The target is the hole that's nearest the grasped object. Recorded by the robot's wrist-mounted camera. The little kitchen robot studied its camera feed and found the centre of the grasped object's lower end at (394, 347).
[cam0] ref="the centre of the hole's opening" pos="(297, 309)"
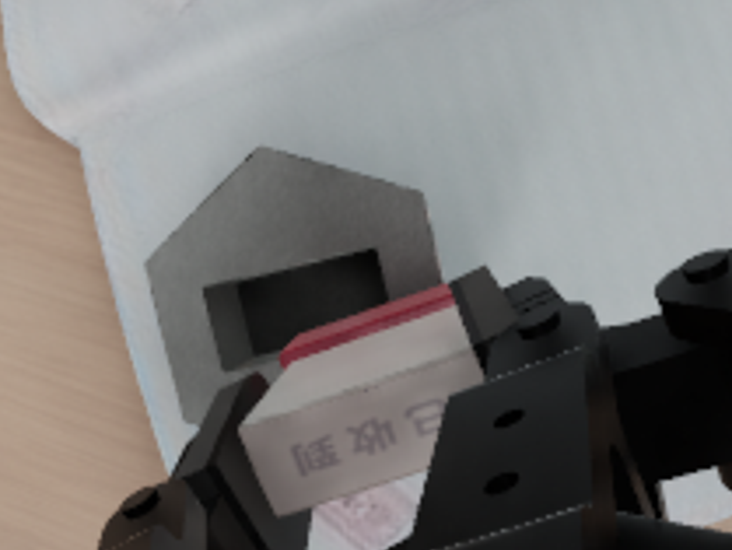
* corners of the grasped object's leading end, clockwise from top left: (294, 335), (466, 275), (494, 359), (325, 416)
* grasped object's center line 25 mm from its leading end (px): (387, 373)
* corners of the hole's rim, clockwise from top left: (201, 287), (375, 243), (396, 333), (222, 373)
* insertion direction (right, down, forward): [0.03, -0.12, 0.99]
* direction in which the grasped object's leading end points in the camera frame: [0.01, -0.19, 0.98]
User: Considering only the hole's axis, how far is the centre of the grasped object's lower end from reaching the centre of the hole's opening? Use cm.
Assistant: Unclear when looking along the axis: probably 0 to 0.5 cm. A side view would help.
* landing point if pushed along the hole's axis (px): (394, 346)
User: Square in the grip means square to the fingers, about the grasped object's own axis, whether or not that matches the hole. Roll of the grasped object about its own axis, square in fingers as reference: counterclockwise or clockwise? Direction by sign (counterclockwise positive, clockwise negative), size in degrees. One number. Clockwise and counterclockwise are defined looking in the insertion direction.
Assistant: -5.8
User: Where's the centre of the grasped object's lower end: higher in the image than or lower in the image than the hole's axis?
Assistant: lower
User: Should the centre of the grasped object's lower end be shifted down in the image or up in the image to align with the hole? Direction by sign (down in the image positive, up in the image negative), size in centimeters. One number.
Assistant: -0.8
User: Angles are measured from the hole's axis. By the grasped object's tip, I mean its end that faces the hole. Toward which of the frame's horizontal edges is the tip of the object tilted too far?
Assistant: Toward the top edge
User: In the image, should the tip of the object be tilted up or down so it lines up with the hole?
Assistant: down
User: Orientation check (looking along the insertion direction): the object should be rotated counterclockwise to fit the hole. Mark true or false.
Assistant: False
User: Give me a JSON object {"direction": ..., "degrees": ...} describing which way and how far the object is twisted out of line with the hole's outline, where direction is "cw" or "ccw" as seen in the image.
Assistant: {"direction": "ccw", "degrees": 6.0}
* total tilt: 4.3°
